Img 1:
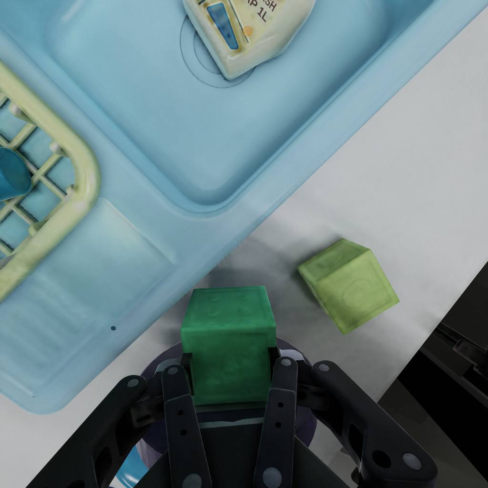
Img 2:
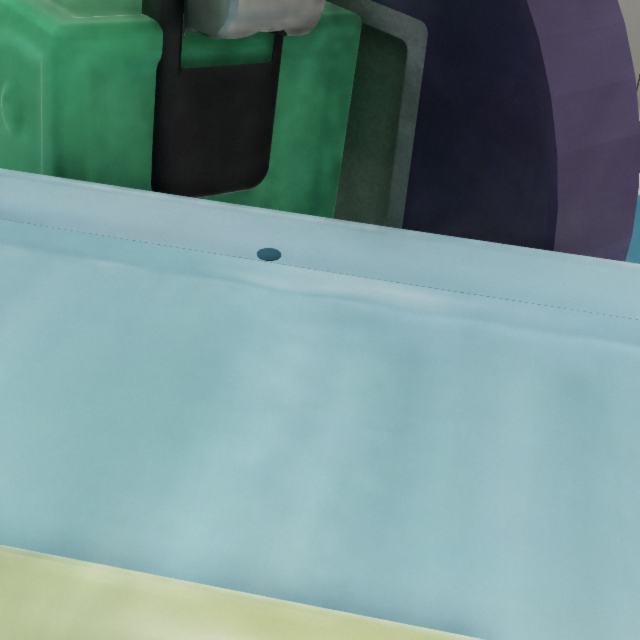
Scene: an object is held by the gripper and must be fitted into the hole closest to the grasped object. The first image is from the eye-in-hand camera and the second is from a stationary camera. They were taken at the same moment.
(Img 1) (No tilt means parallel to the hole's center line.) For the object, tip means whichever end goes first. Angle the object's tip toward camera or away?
toward
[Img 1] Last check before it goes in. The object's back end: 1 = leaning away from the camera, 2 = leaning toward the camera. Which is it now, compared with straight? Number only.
2
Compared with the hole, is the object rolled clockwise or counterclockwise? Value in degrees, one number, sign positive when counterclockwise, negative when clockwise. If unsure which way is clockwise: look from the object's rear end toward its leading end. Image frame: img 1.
0
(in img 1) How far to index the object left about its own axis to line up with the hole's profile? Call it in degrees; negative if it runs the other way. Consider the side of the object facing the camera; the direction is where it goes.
0
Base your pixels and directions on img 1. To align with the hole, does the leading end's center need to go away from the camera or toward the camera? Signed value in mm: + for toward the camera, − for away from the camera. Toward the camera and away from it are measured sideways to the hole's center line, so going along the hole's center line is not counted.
-4
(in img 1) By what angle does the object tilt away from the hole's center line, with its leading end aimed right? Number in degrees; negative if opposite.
-1
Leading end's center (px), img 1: (233, 372)
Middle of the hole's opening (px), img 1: (225, 374)
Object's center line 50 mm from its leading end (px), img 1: (230, 309)
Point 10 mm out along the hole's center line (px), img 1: (224, 362)
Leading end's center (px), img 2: (259, 119)
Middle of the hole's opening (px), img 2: (294, 143)
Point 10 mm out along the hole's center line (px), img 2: (251, 153)
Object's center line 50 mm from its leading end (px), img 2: (9, 147)
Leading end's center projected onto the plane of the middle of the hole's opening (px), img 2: (278, 115)
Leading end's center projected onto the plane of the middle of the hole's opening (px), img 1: (233, 377)
